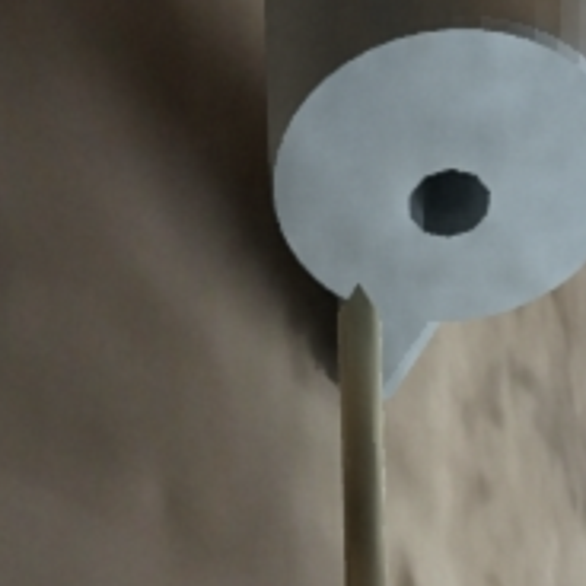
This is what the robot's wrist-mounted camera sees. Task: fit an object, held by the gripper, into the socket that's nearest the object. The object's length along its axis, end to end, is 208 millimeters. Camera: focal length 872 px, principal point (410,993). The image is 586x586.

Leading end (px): (358,282)
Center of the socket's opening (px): (449,204)
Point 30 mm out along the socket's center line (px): (453,558)
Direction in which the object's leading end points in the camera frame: [-0.02, -0.99, -0.11]
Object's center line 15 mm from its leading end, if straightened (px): (362,456)
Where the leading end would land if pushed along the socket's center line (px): (357,221)
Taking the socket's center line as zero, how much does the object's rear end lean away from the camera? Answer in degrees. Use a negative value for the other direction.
1
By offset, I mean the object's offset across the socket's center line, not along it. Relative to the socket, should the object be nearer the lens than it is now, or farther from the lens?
Nearer
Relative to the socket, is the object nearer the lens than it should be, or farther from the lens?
Farther
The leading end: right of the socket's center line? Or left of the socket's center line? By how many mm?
8.2 mm left
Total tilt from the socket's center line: 1 degree
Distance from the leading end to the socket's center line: 8.4 mm
